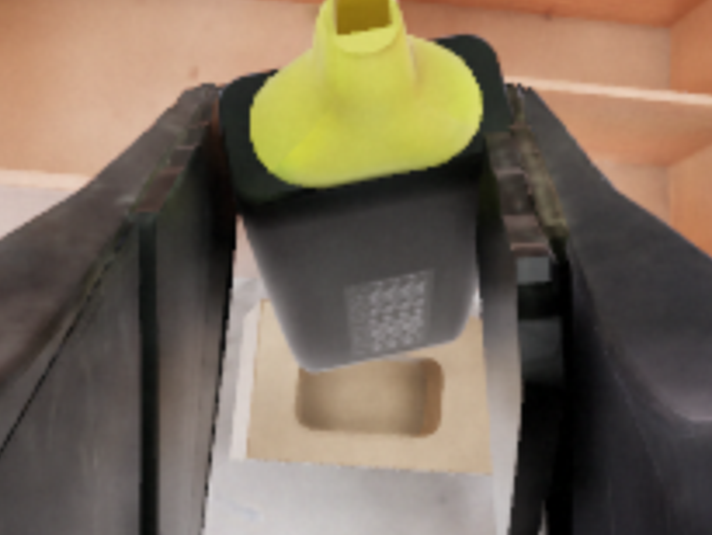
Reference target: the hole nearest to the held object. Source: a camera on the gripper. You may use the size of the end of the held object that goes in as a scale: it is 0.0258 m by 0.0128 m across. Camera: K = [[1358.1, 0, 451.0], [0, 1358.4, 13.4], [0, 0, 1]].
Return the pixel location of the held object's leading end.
(375, 319)
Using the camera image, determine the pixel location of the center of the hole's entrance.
(370, 393)
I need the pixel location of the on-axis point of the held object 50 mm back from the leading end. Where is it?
(370, 199)
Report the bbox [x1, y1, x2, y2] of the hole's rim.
[292, 347, 444, 438]
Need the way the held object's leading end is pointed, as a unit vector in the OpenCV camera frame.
[-0.04, 0.47, 0.88]
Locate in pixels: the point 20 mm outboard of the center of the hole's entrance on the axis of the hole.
(390, 387)
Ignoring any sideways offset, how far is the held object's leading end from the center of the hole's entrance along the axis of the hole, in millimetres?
Hard to tell from nearly end-on: roughly 38 to 65 mm. A side view would help.
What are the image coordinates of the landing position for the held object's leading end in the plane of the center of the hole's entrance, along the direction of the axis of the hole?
(318, 350)
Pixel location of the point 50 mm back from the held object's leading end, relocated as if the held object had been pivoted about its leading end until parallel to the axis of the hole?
(456, 276)
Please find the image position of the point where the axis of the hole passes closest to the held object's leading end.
(442, 374)
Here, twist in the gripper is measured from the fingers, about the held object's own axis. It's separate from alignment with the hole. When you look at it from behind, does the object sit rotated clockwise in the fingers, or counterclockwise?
counterclockwise
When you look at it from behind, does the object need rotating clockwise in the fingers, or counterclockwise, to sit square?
clockwise
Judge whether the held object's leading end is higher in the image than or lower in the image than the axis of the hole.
higher
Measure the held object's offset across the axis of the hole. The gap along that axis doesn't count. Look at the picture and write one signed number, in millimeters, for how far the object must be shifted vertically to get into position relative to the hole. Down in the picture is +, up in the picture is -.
+7.5 mm
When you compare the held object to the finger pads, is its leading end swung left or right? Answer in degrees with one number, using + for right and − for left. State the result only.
-3
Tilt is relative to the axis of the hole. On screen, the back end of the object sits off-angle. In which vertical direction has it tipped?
Up
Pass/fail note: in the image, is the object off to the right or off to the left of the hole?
Off to the left
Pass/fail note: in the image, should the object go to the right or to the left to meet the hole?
To the right
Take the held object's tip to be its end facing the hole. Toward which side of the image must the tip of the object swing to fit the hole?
Left
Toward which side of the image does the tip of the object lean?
Right
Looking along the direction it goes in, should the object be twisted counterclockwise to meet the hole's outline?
No.
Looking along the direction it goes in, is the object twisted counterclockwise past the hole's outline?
Yes.
